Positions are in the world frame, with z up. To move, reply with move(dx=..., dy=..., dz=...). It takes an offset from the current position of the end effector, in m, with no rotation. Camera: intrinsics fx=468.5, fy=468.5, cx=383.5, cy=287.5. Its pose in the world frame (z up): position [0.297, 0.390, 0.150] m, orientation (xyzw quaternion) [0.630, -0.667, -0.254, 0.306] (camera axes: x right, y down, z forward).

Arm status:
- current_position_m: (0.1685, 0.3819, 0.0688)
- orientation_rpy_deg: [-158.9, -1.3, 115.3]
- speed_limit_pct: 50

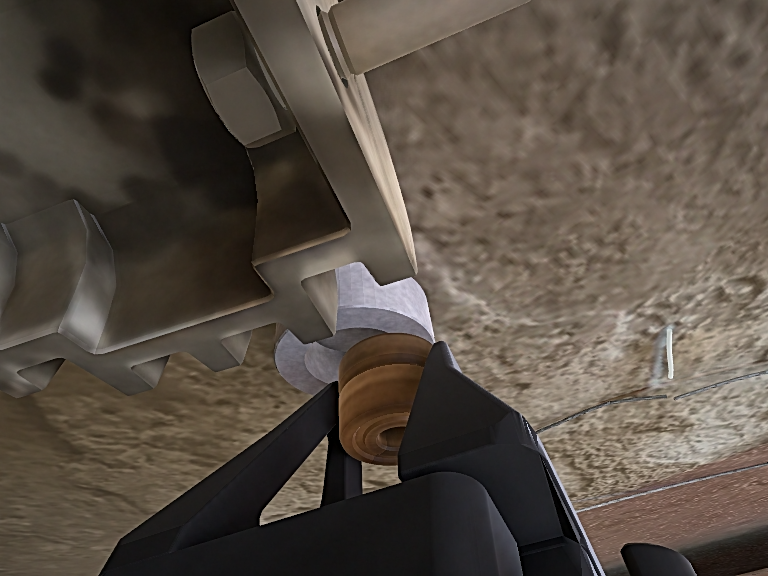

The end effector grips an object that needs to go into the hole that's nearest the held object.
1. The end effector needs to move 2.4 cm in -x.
move(dx=-0.0240, dy=0.0000, dz=0.0000)
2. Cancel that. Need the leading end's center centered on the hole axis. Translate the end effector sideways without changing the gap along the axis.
move(dx=-0.0054, dy=0.0110, dz=0.0000)
